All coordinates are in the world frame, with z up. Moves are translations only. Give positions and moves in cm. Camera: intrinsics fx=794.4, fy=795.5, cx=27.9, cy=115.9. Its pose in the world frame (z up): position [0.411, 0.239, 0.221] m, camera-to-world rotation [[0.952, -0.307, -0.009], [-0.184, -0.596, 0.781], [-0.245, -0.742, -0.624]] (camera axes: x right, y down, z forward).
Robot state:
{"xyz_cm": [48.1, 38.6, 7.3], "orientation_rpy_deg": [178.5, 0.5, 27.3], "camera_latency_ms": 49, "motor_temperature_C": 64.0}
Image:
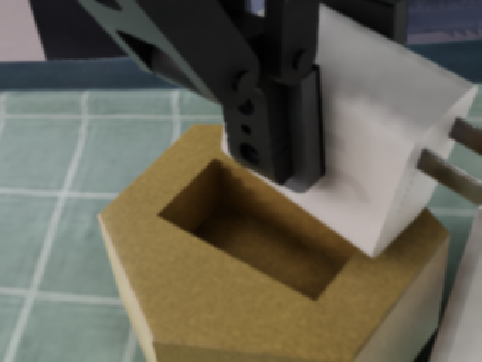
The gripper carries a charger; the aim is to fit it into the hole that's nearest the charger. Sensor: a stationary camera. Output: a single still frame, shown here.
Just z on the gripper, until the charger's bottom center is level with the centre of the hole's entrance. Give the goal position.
[48.1, 38.6, 6.6]
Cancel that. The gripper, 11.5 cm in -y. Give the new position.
[48.1, 27.1, 7.3]
